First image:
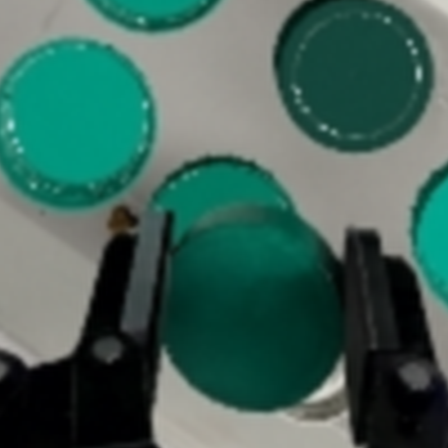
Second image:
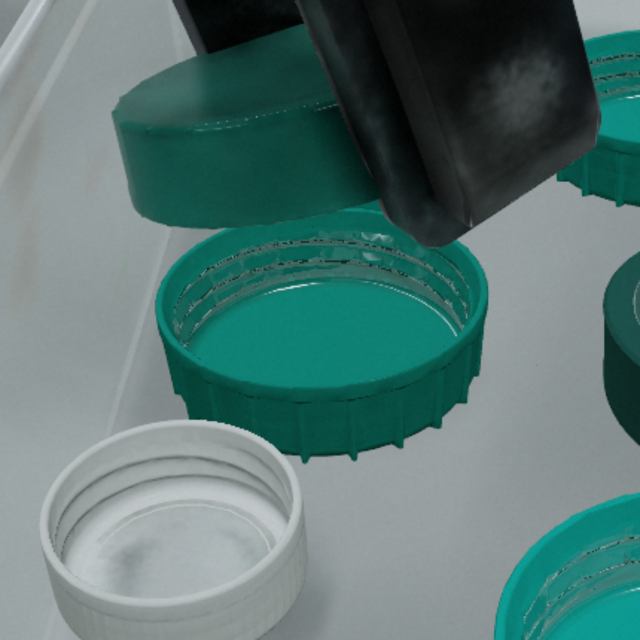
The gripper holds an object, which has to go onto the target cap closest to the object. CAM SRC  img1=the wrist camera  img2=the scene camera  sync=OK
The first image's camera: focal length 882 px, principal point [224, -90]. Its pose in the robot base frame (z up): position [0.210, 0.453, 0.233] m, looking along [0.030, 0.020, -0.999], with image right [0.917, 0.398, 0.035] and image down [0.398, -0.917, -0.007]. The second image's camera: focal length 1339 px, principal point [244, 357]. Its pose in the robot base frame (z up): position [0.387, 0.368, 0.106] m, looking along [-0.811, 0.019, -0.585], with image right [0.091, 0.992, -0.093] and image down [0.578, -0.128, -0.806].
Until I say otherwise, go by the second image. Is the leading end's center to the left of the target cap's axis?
No
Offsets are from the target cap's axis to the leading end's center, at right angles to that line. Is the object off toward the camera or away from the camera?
toward the camera
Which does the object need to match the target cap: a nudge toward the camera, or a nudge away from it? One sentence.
It needs a nudge away from the camera.
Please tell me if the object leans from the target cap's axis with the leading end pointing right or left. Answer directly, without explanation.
Right
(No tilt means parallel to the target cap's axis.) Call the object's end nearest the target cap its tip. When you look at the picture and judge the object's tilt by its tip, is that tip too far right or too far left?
The tip is too far right.
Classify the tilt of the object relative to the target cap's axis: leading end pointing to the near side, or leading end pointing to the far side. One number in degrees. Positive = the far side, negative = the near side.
-11
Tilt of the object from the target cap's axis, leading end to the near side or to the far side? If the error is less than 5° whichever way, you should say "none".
Near side
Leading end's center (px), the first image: [256, 295]
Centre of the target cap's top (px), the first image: [220, 244]
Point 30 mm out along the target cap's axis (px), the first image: [225, 297]
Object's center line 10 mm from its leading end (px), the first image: [247, 317]
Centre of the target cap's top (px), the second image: [319, 287]
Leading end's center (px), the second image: [317, 154]
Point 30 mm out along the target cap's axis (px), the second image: [303, 60]
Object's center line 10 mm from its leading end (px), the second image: [297, 65]
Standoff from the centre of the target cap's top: 22 mm
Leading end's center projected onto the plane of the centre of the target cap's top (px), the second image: [328, 322]
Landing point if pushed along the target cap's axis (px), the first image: [249, 256]
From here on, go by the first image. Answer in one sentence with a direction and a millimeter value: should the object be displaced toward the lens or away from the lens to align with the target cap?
It should be displaced 4 mm toward the lens.
